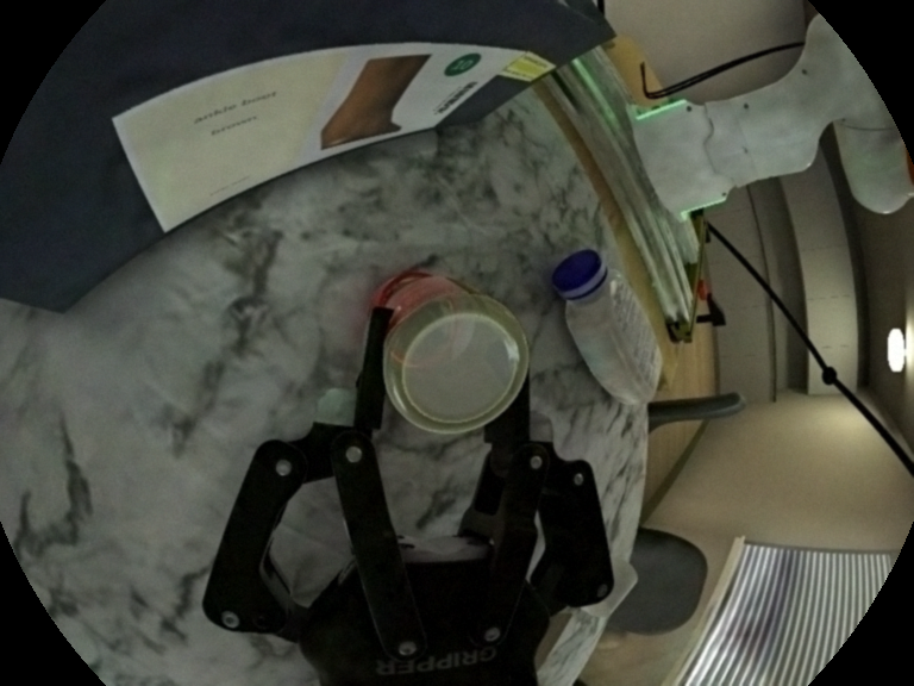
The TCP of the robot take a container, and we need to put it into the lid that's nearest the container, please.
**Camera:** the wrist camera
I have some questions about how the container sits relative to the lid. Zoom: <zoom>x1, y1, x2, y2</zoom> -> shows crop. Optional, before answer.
<zoom>300, 190, 550, 440</zoom>
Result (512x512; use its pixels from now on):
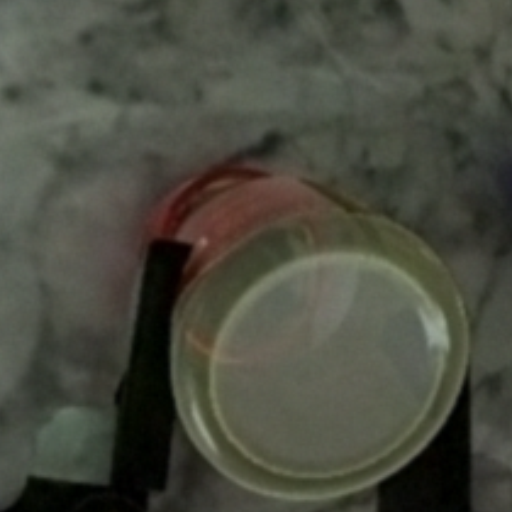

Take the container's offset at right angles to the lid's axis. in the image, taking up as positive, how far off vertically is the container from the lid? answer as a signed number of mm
-3.5 mm

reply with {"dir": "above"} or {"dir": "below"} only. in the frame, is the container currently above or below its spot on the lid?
{"dir": "below"}

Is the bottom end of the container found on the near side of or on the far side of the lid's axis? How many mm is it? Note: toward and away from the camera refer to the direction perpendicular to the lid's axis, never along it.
5.8 mm to the near side

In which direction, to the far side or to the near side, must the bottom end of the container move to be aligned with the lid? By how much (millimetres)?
5.8 mm to the far side

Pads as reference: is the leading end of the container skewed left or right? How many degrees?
0°

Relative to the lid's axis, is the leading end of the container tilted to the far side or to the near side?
far side

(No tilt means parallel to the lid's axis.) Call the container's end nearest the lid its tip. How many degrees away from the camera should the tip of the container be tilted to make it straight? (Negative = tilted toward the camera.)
-24°
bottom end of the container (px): [264, 276]
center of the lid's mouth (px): [249, 262]
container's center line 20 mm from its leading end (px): [286, 308]
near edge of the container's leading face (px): [164, 284]
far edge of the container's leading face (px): [358, 268]
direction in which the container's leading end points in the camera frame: [-0.27, -0.33, 0.90]
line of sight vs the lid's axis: 31°
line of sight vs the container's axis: 20°
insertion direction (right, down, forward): [-0.59, 0.06, 0.81]
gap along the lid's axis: 14.0 mm
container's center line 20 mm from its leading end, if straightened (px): [322, 264]
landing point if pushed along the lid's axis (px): [230, 282]
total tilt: 30°
